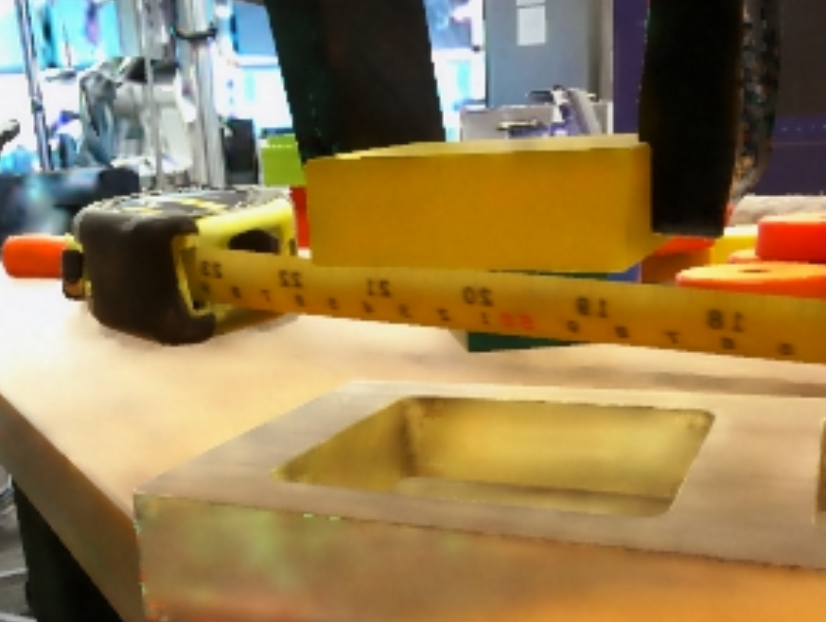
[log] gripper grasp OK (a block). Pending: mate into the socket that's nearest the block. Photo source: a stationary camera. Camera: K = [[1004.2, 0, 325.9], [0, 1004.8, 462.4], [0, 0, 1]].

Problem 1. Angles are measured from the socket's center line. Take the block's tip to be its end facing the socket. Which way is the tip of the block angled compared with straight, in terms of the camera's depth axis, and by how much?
Away from the camera, 2.5°
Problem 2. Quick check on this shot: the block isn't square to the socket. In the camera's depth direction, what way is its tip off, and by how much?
Away from the camera, 2.5°
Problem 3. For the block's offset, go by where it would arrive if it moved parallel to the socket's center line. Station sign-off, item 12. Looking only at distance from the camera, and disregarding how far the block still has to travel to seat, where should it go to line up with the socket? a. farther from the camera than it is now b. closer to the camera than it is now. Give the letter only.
b
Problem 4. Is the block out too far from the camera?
Yes
